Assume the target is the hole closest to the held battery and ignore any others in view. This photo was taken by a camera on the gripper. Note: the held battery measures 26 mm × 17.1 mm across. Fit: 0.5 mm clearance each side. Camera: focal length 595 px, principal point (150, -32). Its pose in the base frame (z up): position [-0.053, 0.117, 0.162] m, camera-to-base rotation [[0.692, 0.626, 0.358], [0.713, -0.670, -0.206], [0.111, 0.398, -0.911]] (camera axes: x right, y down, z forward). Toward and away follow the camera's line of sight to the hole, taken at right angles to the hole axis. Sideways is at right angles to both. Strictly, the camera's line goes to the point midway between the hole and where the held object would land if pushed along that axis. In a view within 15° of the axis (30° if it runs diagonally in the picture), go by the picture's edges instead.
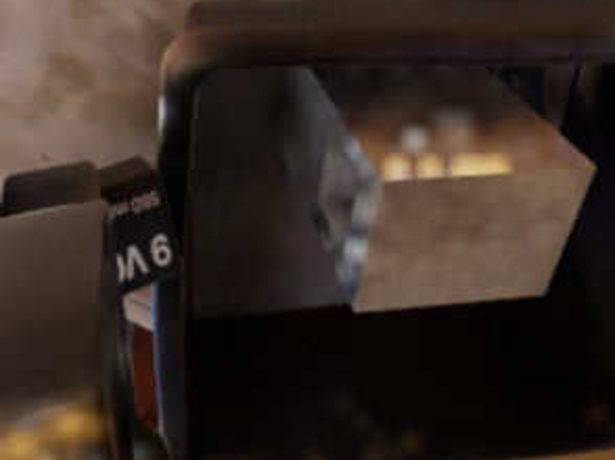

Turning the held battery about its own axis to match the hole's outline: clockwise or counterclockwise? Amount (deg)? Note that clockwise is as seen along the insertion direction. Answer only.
24° clockwise

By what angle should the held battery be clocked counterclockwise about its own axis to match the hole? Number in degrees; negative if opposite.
-24

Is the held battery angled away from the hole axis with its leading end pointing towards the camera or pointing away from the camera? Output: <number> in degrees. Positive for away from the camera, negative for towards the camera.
7

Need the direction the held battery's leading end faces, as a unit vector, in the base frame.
[0.61, 0.74, -0.27]

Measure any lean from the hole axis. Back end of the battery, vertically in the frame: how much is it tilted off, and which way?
15°, down

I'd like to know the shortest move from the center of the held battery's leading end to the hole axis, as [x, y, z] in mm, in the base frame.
[-1.9, 1.9, -0.5]

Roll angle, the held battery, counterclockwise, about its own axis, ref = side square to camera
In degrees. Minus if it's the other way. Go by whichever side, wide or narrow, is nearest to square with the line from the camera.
-24

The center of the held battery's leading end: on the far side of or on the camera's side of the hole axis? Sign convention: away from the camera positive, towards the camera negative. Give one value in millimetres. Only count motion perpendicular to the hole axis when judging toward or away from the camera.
1.6

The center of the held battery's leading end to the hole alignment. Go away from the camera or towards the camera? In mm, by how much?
1.6 mm towards
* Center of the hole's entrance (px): (337, 188)
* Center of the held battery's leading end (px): (162, 209)
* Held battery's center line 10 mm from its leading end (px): (125, 223)
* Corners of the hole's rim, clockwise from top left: (331, 124), (360, 172), (343, 254), (317, 201)
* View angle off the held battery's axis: 77°
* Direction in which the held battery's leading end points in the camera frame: [0.93, -0.22, 0.31]
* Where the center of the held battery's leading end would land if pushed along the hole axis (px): (336, 197)
